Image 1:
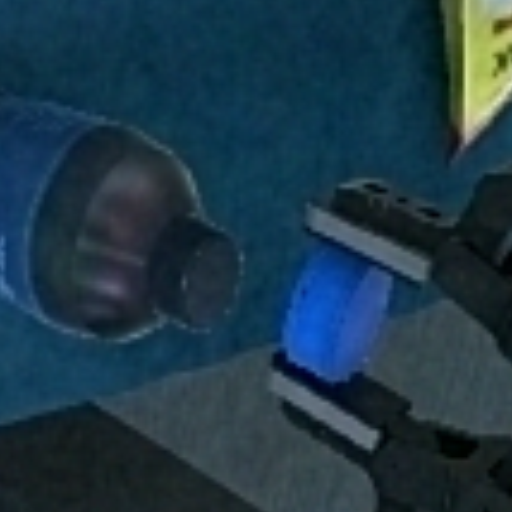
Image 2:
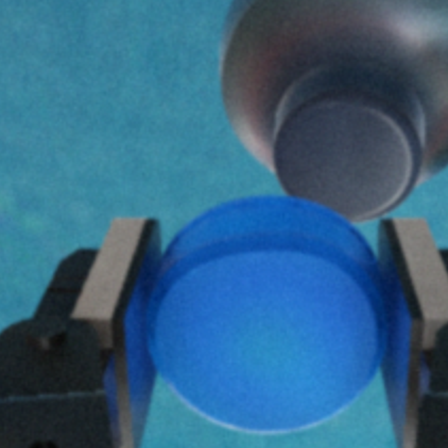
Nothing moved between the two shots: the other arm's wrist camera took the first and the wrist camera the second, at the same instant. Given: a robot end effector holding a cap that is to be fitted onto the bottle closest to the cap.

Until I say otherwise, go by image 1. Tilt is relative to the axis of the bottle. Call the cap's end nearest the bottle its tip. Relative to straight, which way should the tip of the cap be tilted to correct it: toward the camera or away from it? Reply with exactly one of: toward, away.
away
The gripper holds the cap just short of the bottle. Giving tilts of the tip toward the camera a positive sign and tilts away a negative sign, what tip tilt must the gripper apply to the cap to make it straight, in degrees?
-11°
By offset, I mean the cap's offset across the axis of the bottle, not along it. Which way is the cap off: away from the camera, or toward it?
toward
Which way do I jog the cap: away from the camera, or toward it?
away
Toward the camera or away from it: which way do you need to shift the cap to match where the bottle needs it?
Away
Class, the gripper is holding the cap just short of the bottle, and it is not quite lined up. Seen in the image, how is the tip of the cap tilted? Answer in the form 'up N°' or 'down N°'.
up 3°
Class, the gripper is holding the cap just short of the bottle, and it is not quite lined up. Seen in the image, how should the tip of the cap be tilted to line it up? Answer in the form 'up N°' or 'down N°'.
down 3°
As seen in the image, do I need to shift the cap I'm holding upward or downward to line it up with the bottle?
downward
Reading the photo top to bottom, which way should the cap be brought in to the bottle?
Toward the bottom
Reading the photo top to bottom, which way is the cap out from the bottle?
Toward the top
